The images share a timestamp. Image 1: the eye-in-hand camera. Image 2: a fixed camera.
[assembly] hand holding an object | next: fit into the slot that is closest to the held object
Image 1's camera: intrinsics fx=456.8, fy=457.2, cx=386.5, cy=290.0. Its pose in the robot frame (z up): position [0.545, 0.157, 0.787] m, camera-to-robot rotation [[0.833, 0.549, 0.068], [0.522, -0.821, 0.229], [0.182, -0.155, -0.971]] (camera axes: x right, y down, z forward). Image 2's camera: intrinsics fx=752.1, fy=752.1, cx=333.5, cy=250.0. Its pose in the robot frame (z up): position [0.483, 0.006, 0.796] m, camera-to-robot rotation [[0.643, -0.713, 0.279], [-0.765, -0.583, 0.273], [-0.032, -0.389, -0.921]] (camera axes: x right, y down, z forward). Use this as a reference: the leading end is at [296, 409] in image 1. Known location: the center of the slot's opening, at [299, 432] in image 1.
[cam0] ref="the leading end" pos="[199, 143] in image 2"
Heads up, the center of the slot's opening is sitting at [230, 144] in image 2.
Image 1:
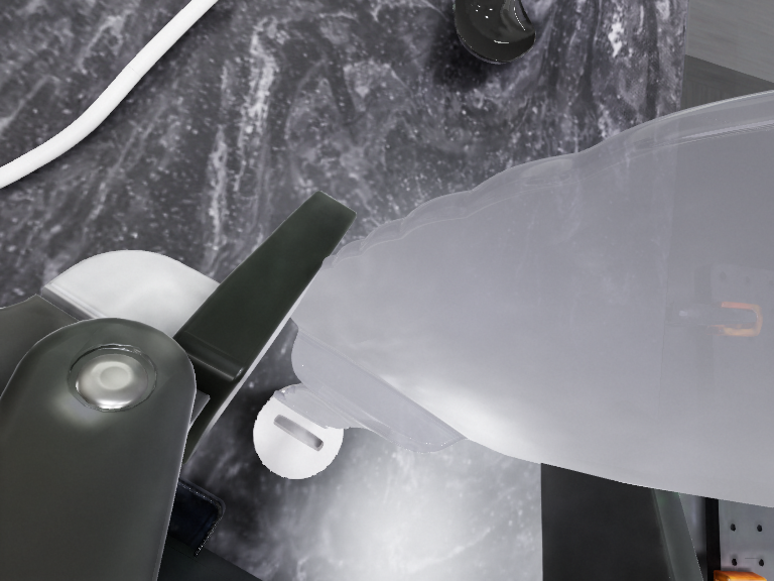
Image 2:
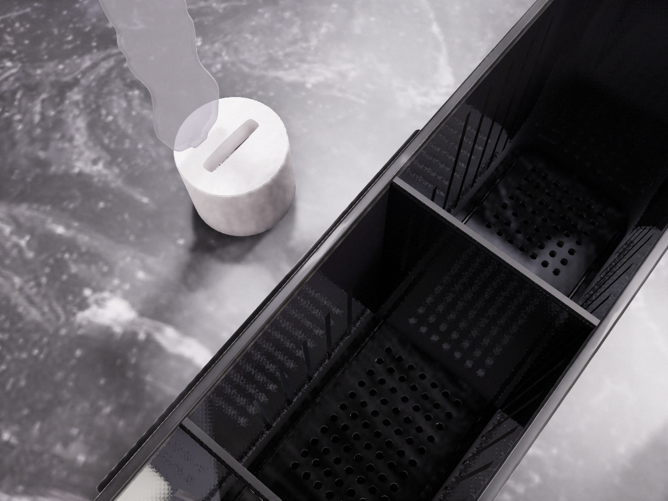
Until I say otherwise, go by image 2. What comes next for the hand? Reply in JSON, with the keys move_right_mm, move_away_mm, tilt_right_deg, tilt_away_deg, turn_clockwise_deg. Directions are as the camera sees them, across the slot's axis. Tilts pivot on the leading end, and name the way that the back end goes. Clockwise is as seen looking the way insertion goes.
{"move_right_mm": 10.3, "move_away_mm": -3.7, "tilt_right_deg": 1, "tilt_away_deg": -11, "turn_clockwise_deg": 0}
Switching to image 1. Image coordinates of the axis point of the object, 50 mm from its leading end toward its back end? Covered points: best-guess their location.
[317, 406]
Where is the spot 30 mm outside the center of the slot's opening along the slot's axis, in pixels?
[298, 443]
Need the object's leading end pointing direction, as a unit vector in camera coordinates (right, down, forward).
[-0.34, 0.26, 0.91]
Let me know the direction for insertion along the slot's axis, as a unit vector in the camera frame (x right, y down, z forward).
[-0.18, 0.16, 0.97]
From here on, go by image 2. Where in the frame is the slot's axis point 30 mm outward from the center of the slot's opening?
[216, 96]
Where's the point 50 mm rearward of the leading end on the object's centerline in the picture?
[155, 34]
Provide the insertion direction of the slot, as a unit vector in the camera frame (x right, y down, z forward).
[0.03, 0.39, 0.92]
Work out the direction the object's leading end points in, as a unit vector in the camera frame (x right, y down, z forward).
[0.12, 0.54, 0.83]
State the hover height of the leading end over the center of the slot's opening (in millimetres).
1.2 mm
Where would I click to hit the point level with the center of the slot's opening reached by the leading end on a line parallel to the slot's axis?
[200, 145]
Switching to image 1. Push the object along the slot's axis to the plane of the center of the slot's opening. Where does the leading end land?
[296, 408]
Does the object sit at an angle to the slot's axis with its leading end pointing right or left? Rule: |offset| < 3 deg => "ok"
Left
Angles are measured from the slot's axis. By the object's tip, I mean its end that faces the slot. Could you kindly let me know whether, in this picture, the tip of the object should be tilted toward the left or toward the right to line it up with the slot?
The tip should be tilted toward the right.
